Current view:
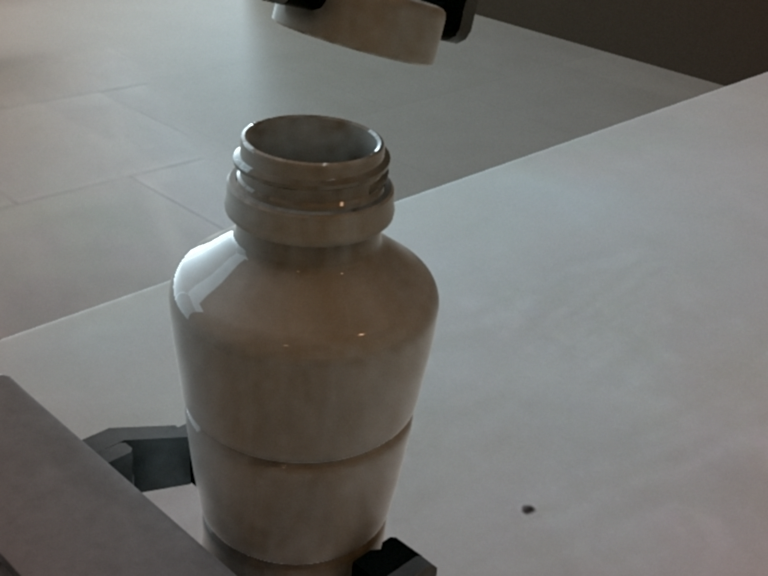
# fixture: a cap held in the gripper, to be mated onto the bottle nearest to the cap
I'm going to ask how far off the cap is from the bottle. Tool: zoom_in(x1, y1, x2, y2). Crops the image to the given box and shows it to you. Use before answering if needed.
zoom_in(200, 0, 580, 380)
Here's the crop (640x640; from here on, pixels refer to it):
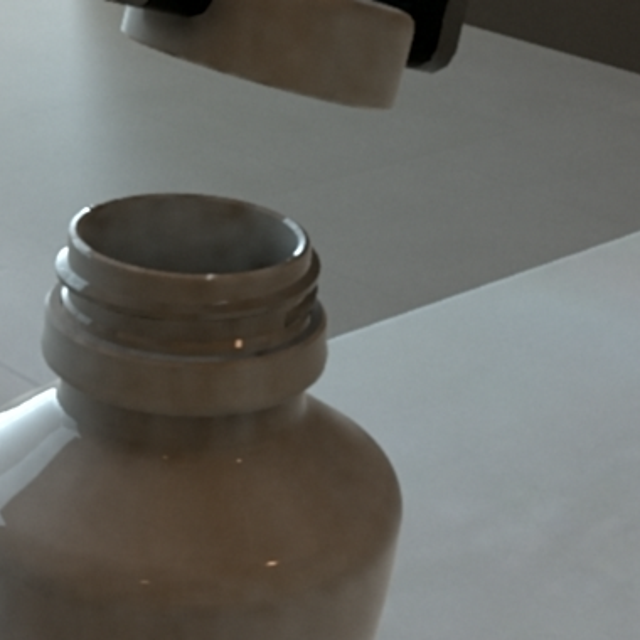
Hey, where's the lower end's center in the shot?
(257, 71)
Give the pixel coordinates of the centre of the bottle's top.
(190, 231)
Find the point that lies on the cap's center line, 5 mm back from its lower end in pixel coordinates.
(267, 35)
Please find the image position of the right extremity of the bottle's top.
(312, 239)
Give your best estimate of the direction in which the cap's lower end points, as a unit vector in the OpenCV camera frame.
[-0.27, 0.91, 0.30]
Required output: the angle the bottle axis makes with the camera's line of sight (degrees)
70 degrees
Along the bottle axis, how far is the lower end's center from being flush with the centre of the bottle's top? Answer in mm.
19.2 mm
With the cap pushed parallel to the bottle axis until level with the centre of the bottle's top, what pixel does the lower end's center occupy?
(248, 204)
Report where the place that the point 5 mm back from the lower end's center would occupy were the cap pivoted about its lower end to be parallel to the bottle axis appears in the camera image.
(260, 34)
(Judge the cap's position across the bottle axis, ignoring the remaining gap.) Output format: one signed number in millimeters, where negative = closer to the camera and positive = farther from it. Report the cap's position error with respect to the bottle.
12.5
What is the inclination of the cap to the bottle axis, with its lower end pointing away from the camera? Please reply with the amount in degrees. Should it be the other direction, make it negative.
-10
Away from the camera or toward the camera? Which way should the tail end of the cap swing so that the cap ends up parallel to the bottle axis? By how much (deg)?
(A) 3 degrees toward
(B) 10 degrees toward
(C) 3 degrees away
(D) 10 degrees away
B
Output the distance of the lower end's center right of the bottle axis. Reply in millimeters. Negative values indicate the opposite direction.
7.9
